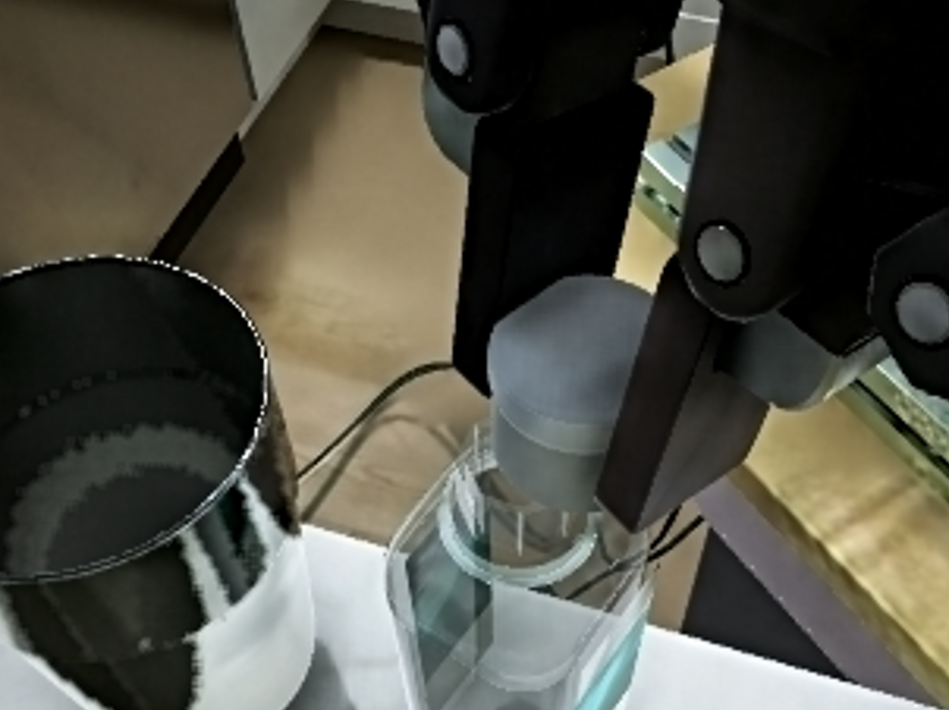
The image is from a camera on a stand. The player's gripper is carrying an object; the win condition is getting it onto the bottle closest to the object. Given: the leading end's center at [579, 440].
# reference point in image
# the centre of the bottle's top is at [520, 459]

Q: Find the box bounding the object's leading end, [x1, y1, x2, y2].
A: [492, 371, 667, 514]
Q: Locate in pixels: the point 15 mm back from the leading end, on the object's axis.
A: [585, 367]
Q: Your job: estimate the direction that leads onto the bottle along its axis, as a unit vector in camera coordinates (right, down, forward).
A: [0.02, 0.53, 0.85]
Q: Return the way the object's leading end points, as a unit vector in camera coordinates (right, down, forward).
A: [0.03, 0.51, 0.86]
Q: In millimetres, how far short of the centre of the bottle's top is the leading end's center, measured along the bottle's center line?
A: 6 mm
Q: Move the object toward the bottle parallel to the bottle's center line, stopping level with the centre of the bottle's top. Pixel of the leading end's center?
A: [577, 466]
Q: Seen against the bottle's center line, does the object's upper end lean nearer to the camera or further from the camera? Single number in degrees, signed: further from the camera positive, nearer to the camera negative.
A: -1
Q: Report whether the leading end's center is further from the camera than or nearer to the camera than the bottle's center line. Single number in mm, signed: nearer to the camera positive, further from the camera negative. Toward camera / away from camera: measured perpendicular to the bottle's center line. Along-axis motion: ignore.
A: 1
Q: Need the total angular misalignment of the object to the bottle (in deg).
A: 1°
